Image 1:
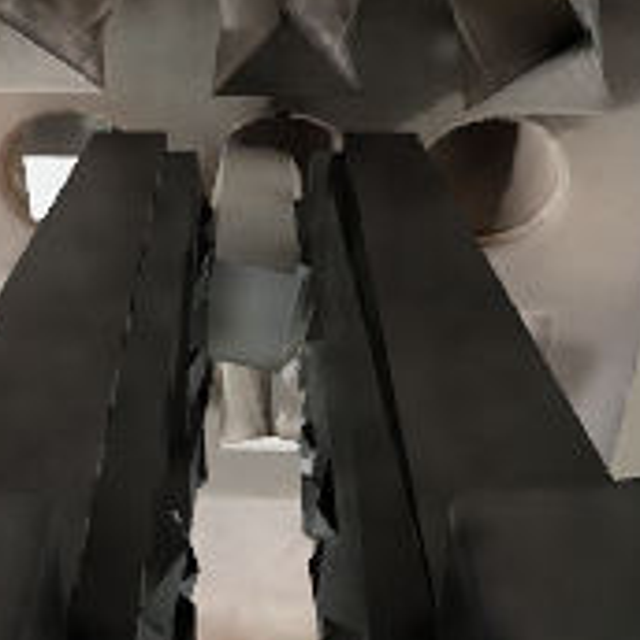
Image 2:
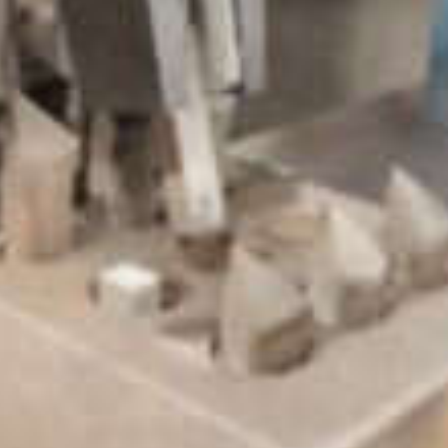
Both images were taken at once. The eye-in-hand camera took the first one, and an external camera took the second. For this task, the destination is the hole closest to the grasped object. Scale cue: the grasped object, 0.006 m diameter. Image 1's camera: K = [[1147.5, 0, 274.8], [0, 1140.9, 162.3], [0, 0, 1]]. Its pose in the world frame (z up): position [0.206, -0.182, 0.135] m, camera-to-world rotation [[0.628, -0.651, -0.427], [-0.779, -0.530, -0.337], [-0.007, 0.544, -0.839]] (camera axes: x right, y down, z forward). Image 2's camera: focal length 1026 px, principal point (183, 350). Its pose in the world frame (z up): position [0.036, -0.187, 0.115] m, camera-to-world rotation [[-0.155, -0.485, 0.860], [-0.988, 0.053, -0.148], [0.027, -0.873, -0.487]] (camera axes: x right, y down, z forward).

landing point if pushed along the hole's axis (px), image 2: (200, 253)
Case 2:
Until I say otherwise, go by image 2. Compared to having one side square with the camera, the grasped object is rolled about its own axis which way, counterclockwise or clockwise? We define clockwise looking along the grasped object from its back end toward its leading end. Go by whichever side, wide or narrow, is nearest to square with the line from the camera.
counterclockwise
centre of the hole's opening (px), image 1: (281, 181)
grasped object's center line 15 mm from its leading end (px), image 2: (182, 120)
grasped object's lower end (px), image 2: (201, 229)
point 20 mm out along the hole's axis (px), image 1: (280, 346)
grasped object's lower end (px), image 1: (255, 182)
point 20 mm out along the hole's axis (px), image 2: (230, 113)
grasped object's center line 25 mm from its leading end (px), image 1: (254, 307)
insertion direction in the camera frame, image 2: [-0.03, 0.87, 0.49]
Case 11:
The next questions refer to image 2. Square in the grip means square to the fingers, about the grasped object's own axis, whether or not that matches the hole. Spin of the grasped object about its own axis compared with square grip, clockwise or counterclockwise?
clockwise
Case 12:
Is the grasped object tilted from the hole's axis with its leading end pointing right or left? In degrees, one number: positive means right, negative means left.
+12
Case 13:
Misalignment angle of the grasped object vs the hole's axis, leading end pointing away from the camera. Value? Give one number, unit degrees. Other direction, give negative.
-12
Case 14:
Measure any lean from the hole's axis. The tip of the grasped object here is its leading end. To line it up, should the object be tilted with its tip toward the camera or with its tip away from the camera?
Tilt it 12° with its tip away from the camera.
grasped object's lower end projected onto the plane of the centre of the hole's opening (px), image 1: (256, 157)
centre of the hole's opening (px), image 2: (223, 254)
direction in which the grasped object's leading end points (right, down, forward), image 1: [-0.02, -0.27, 0.96]
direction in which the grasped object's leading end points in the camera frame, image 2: [0.18, 0.94, 0.28]
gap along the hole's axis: 3.6 mm
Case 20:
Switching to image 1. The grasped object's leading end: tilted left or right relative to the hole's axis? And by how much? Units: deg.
left, 1 degree
